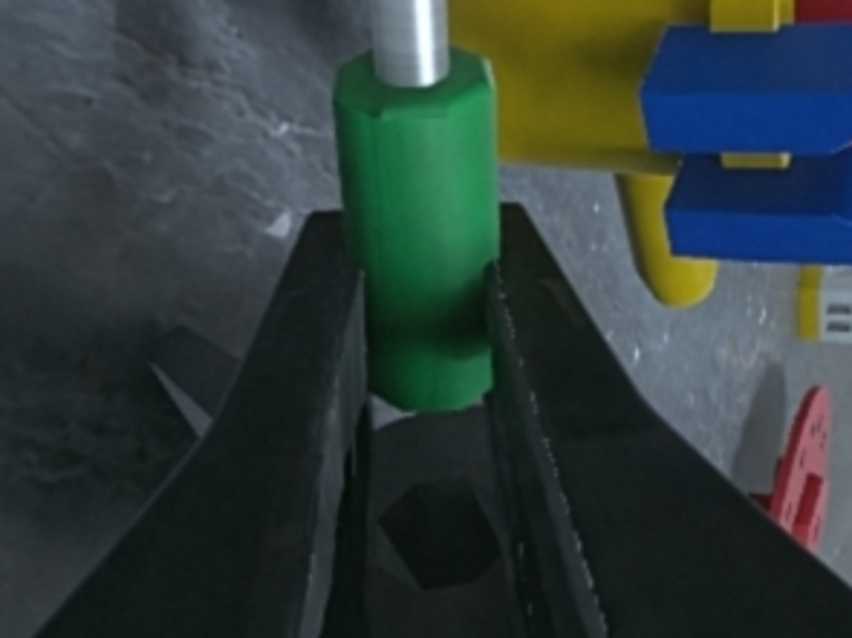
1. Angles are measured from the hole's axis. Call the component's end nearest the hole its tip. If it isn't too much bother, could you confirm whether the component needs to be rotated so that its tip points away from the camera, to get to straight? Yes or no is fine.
Yes
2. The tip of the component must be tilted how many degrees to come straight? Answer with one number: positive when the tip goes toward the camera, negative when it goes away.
-4°
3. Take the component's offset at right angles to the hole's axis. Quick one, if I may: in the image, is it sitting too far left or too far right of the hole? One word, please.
right
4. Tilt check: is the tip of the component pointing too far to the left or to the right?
left
